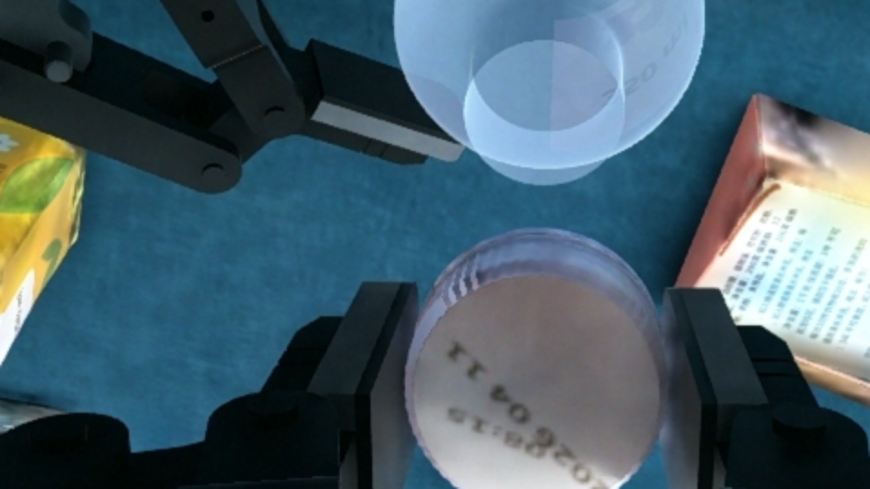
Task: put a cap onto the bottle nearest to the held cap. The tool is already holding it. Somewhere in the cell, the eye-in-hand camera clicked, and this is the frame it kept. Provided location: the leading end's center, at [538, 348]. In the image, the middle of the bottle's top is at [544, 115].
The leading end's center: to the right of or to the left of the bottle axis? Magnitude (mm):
0.1 mm left

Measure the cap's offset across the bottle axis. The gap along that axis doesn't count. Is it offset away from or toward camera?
Away

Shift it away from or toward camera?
Toward

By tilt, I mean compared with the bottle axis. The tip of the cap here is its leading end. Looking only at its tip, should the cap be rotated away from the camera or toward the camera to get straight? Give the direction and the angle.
Toward the camera, 20°

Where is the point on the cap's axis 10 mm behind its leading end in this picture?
[537, 371]

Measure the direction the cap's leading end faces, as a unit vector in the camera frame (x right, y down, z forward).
[0.05, -0.16, 0.99]

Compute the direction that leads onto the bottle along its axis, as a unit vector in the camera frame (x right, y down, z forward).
[0.05, -0.50, 0.87]

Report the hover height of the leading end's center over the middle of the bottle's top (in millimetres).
38.4

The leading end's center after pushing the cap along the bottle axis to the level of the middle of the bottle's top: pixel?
[541, 202]

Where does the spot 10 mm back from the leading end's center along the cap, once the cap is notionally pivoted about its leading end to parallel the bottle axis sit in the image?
[537, 396]
